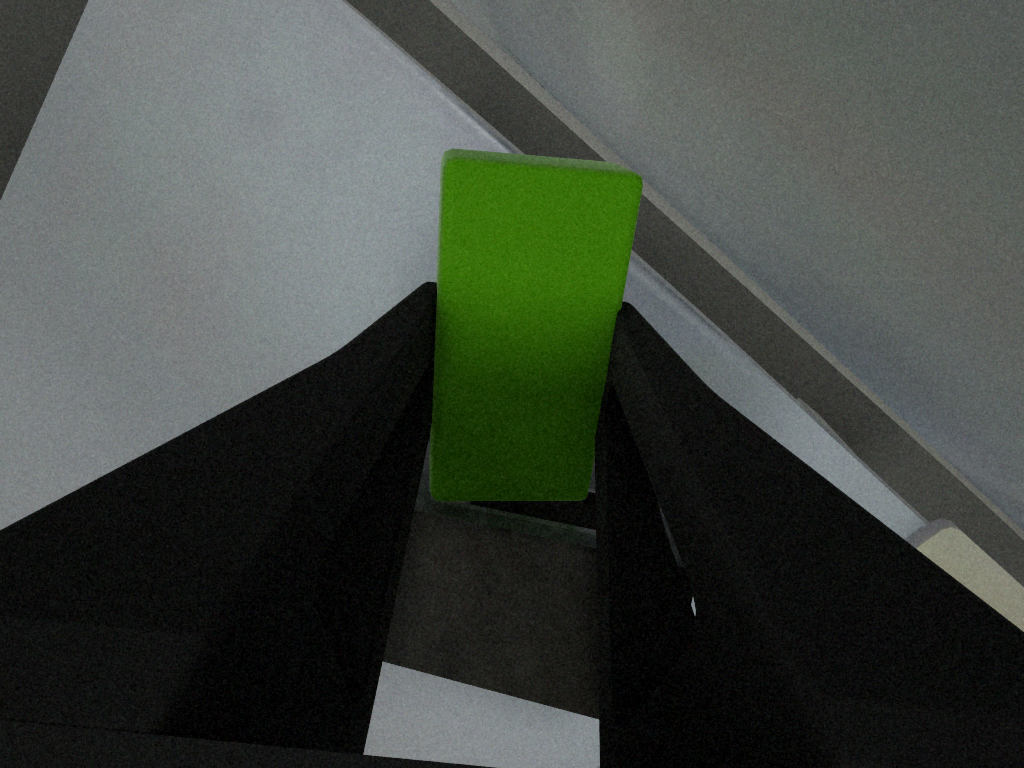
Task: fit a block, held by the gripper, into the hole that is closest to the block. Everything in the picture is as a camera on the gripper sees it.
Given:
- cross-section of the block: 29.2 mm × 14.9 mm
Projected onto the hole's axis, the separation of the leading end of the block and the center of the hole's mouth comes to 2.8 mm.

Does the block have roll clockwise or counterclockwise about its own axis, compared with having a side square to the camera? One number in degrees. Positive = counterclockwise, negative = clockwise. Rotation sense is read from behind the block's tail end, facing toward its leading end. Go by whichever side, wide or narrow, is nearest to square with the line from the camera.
10
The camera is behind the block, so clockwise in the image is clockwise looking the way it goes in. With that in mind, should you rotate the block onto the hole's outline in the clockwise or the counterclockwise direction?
Rotate it in the clockwise direction.
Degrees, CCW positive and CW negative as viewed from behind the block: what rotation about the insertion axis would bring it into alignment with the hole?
-22°
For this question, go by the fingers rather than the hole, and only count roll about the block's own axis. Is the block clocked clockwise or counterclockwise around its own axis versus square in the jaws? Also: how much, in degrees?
counterclockwise, 9°
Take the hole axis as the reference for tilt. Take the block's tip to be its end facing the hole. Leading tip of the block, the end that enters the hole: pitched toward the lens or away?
Away
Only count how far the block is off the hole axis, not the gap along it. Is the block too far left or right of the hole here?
left
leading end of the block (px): (506, 481)
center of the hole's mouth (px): (534, 498)
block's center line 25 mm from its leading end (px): (518, 361)
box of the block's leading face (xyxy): [429, 459, 588, 504]
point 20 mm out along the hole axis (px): (546, 398)
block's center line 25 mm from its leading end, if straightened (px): (520, 353)
